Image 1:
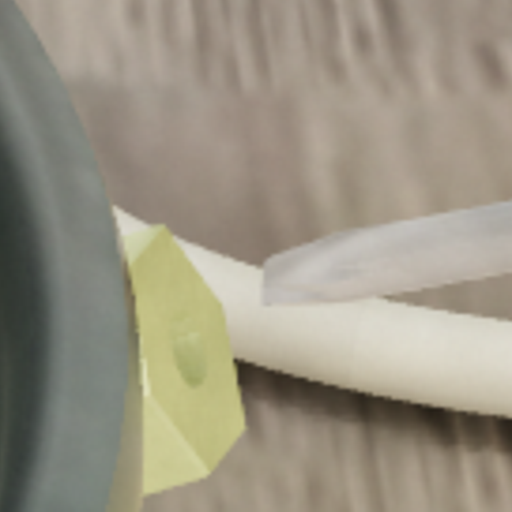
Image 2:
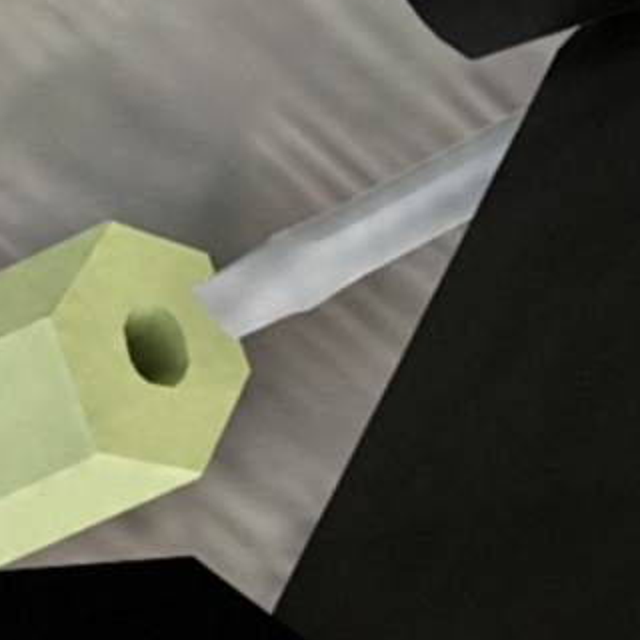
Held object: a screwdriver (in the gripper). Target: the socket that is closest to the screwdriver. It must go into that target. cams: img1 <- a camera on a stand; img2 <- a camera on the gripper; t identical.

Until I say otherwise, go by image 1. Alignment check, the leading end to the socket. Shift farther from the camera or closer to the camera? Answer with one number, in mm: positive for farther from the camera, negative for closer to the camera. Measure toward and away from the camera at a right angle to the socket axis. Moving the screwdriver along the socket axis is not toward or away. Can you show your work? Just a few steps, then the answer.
Image 1: leading end at (263, 282), socket at (187, 348)
Image 2: leading end at (213, 314), socket at (157, 345)
Let g be the gap along the axis, d the offset away from image 1's camera, and s the offset downward in image 1
s ≈ -3.5 mm
In image 1 it looks 7.6 mm out along the axis: 0.93 g + 0.37 d = 7.6
In image 2 it looks -0.4 mm across the axis (down is positive): -0.97 d + 0.24 s = -0.4
Solving: g = 8.4 mm, d = -0.5 mm
=> 0.5
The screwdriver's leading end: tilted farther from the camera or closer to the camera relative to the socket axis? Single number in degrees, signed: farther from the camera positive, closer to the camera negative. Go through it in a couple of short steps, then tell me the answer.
Leading end at (263, 282)
10 mm back along its center line: (378, 261)
If it were straight, that would be at (372, 249)
The difference has a component of 3.5 px farther from the camera
At about 4.2 px/mm, that's 3.5 / 4.2 = 0.8 mm
Its rear end leans asin(0.8 / 10) = 5° that way, so its leading end points closer to the camera
=> -5
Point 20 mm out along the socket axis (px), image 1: (405, 284)
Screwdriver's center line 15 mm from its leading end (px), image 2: (381, 225)
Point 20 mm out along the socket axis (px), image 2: (363, 250)
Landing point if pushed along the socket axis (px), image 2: (125, 354)
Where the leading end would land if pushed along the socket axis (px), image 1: (173, 309)
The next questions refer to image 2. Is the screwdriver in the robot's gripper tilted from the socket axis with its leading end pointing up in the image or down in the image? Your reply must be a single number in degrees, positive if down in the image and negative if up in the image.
3
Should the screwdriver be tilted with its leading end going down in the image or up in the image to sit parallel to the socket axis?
Up
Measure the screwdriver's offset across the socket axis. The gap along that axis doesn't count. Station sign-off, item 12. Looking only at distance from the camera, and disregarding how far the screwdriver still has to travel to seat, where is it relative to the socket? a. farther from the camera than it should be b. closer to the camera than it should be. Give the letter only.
b
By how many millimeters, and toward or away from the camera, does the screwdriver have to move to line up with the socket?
3.5 mm away from the camera.
